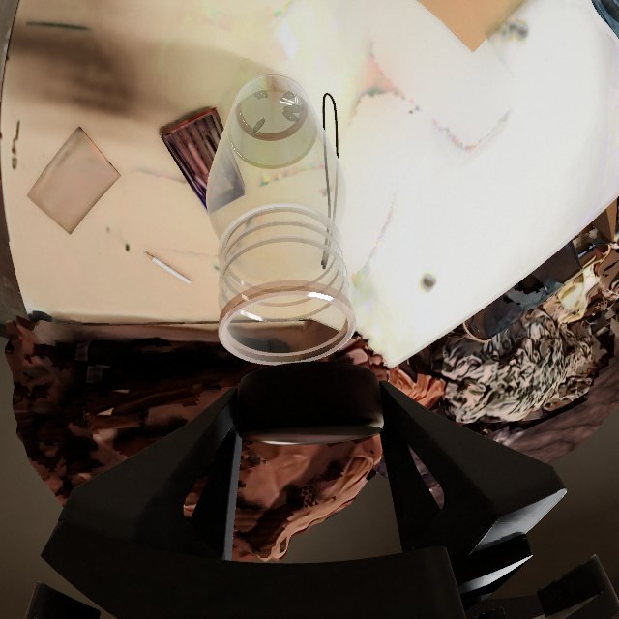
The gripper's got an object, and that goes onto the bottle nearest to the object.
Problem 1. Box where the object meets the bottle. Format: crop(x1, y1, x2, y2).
crop(180, 160, 480, 460)
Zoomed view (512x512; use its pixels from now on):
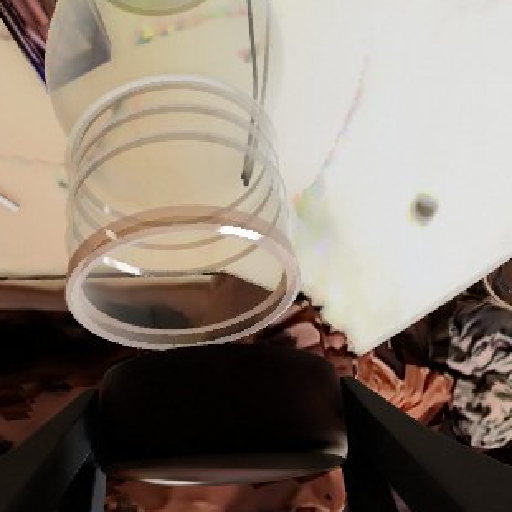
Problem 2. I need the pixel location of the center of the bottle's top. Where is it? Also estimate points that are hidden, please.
(184, 301)
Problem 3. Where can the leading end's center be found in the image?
(219, 385)
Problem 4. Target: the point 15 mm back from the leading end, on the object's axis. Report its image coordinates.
(222, 450)
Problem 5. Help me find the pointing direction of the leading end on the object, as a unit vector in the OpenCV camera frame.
[-0.05, -0.85, 0.52]
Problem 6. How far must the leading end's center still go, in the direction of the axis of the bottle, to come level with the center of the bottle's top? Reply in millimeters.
9 mm
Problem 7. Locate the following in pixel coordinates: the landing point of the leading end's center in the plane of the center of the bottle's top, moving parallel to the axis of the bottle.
(214, 348)
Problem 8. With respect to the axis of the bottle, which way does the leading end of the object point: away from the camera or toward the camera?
Toward
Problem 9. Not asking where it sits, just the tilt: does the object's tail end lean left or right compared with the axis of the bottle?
Left
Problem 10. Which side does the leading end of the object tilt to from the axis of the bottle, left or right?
Right
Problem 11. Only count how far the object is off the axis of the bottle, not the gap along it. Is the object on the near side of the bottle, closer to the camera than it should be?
No
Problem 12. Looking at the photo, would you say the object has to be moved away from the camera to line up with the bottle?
No
